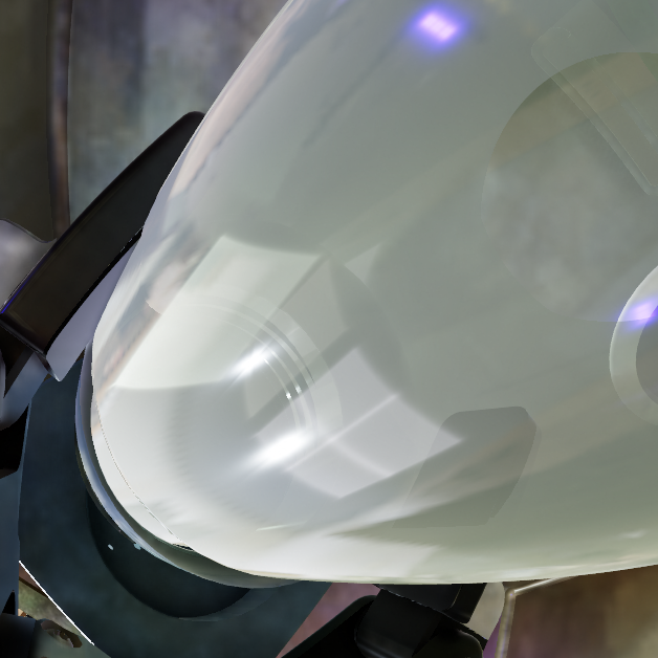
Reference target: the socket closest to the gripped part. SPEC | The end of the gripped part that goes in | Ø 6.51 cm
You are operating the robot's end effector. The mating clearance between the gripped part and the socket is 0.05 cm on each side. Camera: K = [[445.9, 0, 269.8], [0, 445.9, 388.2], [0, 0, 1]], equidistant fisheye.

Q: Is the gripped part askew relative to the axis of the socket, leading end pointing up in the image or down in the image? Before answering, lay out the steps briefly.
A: Leading end at (196, 438)
50 mm back along its center line: (321, 372)
If it were straight, that would be at (309, 344)
The difference has a component of 24.4 px down in the image
At about 5.28 px/mm, that's 24.4 / 5.28 = 4.6 mm
Its tail end leans asin(4.6 / 50) = 5° that way, so its leading end points up in the image
Answer: up
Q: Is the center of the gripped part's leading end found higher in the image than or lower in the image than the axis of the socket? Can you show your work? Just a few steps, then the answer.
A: Leading end at (196, 438), socket at (205, 502)
Gap along the axis ≈ 13.9 mm
Pushed straight in, it lands at (179, 453)
Its miss has a component of 44.8 px up in the image
Scale that way ≈ 3.45 px/mm
Offset = 44.8 / 3.45 = 13.0 mm
Answer: higher
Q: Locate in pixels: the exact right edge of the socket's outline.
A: (305, 514)
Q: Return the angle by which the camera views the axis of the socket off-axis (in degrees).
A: 25°
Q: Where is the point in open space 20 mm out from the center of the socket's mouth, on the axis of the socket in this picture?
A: (237, 487)
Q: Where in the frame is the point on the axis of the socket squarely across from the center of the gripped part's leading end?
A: (226, 492)
